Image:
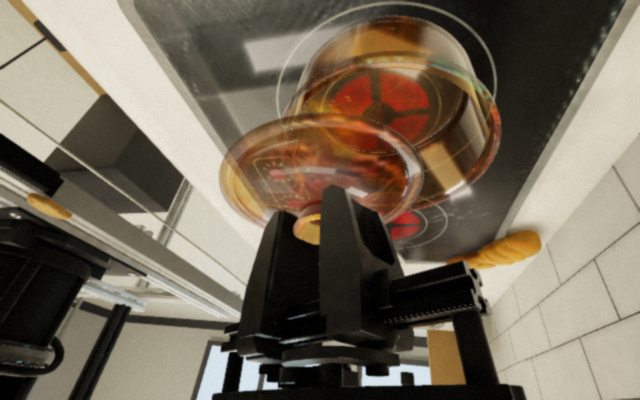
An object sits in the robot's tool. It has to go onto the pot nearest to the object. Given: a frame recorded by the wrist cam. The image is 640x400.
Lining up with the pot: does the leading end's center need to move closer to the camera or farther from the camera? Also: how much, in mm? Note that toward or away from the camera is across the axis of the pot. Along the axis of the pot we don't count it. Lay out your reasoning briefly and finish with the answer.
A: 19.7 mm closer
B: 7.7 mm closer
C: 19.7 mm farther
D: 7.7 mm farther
Leading end at (321, 190), pot at (381, 155)
Gap along the axis ≈ 14.6 mm
Pushed straight on, it lands at (324, 164)
Its miss has a component of 12.0 px farther from the camera
Scale that way ≈ 1.55 px/mm
Offset = 12.0 / 1.55 = 7.7 mm
=> B

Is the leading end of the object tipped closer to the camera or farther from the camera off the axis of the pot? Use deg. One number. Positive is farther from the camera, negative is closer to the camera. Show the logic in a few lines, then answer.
If it were straight, the object would be seen about 54° from end-on
It's seen about 54° from end-on
Its tail end leans 54 - 54 = 0°
=> 0

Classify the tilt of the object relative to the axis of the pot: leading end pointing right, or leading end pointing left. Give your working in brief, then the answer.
Leading end at (321, 190)
10 mm back along its center line: (321, 210)
If it were straight, that would be at (318, 209)
The difference has a component of 3.1 px right
At about 2.45 px/mm, that's 3.1 / 2.45 = 1.3 mm
Its tail end leans asin(1.3 / 10) = 7° that way, so its leading end points left
=> Left
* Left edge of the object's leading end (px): (224, 193)
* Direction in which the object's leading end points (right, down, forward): [-0.01, -0.83, 0.56]
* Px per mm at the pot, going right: 2.4
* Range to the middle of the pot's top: 12.8 cm
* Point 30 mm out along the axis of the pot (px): (381, 215)
